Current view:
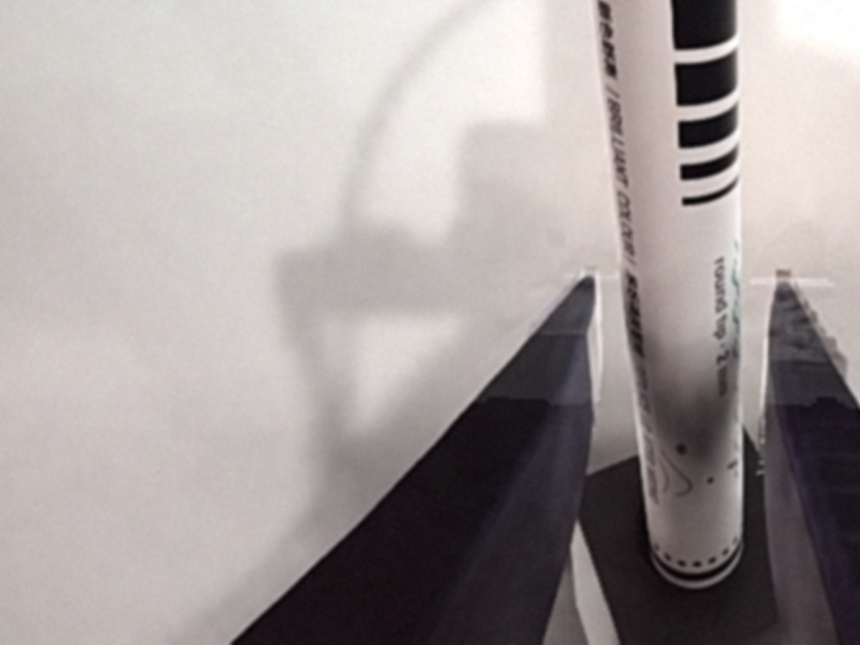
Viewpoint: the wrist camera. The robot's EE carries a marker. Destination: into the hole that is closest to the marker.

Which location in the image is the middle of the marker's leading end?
x=697, y=555
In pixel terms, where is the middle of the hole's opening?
x=682, y=528
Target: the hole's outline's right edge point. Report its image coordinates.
x=730, y=529
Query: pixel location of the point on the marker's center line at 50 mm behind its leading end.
x=685, y=356
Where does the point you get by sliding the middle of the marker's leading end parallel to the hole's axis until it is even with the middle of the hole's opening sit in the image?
x=697, y=559
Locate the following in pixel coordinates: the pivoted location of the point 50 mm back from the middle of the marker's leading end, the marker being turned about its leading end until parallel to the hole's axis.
x=707, y=349
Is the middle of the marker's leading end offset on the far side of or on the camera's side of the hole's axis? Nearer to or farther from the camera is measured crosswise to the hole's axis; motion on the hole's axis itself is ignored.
camera's side
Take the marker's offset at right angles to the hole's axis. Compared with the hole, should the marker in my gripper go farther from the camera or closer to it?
It should go farther from the camera.
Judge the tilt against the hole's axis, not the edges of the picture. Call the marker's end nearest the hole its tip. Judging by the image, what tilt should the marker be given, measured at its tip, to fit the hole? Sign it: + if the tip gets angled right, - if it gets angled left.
-3°
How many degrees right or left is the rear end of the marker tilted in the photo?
3° left.
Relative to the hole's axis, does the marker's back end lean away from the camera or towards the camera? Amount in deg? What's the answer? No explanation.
towards, 1°
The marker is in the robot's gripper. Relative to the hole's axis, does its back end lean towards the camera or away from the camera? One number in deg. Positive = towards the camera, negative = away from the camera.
1
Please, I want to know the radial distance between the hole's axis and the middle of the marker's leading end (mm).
6.0 mm
